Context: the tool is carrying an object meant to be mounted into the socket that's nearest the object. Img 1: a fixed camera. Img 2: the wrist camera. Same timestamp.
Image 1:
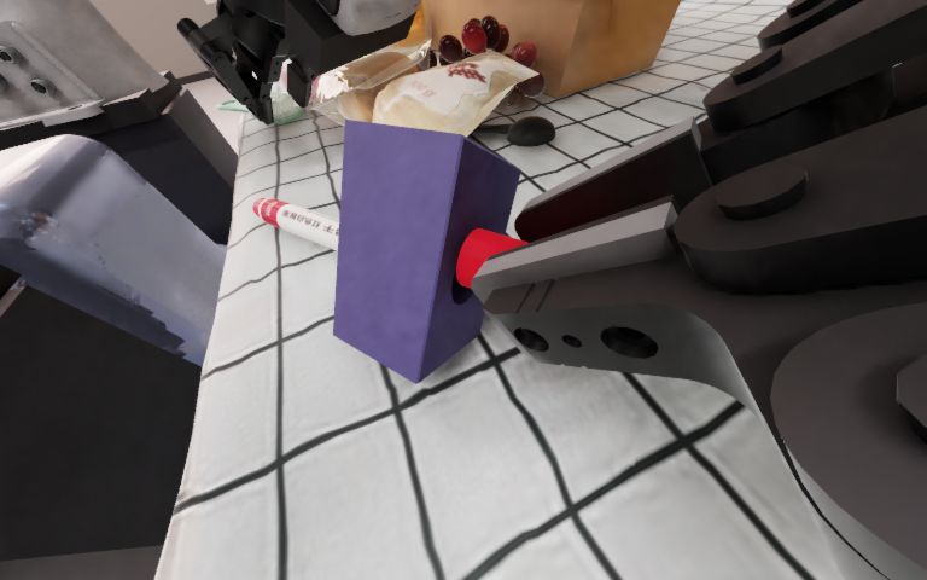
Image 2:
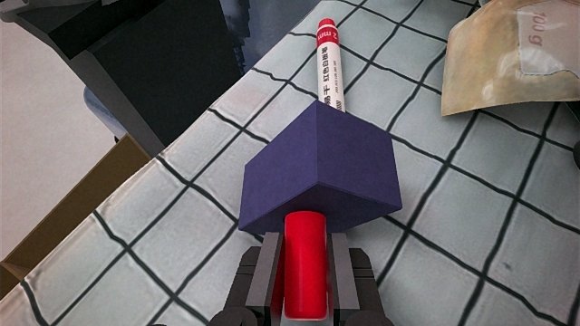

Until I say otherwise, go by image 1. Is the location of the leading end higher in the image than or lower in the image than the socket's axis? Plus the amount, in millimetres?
5 mm higher

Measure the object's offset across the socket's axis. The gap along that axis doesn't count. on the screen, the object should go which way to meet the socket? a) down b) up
a

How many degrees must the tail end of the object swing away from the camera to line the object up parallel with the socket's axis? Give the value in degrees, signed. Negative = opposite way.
0

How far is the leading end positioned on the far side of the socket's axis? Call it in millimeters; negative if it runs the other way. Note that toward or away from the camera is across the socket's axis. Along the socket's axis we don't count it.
-5

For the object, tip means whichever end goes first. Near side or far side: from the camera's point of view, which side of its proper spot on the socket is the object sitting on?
Near side

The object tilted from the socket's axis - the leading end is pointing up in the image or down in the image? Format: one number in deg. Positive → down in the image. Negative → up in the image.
0

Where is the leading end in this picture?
(471, 257)

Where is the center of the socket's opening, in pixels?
(469, 274)

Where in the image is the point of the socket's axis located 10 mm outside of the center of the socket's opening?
(500, 285)

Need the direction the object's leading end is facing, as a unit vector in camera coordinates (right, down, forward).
[-0.86, -0.33, 0.39]

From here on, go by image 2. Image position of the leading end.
(305, 218)

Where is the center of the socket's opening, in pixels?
(304, 220)

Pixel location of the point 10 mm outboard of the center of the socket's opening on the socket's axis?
(304, 244)

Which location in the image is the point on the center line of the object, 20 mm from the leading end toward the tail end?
(305, 269)

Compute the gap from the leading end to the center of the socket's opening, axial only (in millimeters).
1

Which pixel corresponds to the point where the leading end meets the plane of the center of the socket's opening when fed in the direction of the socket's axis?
(305, 215)

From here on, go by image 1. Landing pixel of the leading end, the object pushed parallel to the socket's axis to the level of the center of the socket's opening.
(467, 256)

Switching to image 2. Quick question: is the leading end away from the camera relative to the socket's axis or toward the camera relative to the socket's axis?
Toward
